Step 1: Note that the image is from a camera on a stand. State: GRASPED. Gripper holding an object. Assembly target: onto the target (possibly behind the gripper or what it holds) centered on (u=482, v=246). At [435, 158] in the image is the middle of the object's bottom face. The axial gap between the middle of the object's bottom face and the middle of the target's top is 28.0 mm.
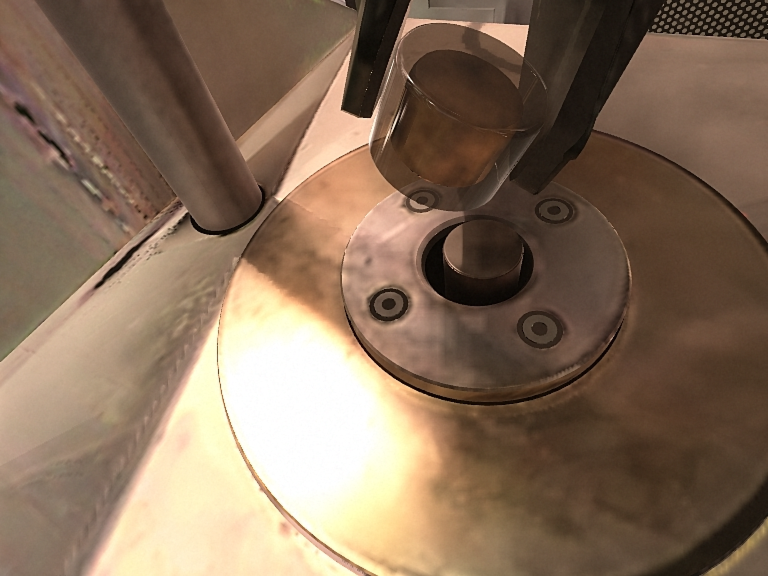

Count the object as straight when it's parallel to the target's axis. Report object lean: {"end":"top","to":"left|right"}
{"end":"top","to":"right"}
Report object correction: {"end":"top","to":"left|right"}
{"end":"top","to":"left"}
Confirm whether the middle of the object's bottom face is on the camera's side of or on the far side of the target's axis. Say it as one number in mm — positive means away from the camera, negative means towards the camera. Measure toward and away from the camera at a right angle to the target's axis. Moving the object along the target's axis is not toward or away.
-3.4
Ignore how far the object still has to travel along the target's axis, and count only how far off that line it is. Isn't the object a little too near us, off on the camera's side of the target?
Yes
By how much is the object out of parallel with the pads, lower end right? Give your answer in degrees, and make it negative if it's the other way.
0.1
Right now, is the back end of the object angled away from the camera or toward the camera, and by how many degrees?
Toward the camera, 4.3 degrees
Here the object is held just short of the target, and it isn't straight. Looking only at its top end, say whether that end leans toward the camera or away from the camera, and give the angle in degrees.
Toward the camera, 4.3°
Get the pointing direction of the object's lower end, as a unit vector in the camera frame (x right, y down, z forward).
[-0.26, 0.47, 0.84]
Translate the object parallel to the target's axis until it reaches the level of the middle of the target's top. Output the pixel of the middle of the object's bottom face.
[442, 258]
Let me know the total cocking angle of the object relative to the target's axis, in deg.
24.9 degrees
